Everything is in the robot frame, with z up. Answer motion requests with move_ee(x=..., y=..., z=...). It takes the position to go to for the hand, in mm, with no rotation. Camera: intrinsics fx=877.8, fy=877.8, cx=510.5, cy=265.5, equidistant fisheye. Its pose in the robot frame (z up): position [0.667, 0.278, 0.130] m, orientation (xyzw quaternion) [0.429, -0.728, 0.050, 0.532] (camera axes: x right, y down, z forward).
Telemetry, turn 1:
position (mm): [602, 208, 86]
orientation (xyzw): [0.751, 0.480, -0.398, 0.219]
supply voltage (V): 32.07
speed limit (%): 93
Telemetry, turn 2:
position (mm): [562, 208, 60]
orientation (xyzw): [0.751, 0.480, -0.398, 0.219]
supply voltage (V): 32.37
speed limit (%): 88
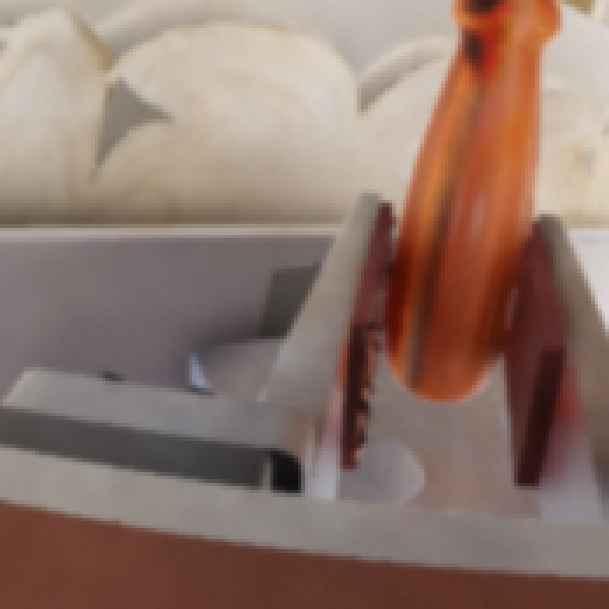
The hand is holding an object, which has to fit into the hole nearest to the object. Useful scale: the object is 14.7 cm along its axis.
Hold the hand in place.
move_ee(x=562, y=208, z=60)
